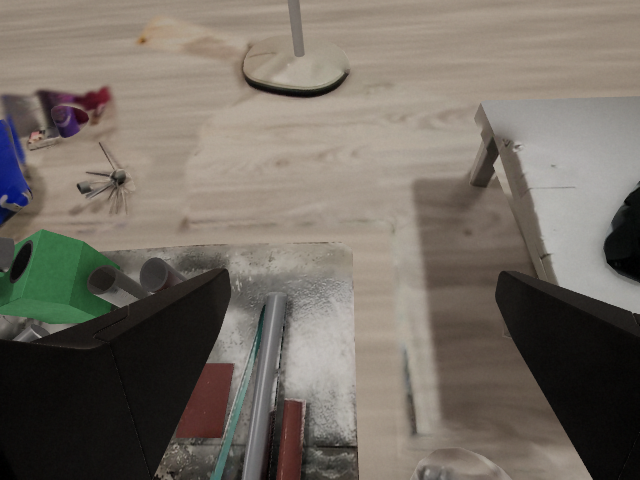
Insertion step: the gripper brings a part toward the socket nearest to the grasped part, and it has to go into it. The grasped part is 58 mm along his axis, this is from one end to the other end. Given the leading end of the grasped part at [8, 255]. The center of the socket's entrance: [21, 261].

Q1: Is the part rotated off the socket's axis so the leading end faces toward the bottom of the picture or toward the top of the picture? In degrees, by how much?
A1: 11° up
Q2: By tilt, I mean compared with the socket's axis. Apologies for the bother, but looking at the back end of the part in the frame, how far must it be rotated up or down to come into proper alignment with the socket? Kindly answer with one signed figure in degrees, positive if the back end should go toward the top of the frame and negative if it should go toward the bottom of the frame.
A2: +11°
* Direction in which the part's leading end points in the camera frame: [0.55, 0.13, 0.82]
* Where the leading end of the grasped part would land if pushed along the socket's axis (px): [22, 258]
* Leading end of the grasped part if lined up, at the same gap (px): [7, 258]
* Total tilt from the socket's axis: 11°
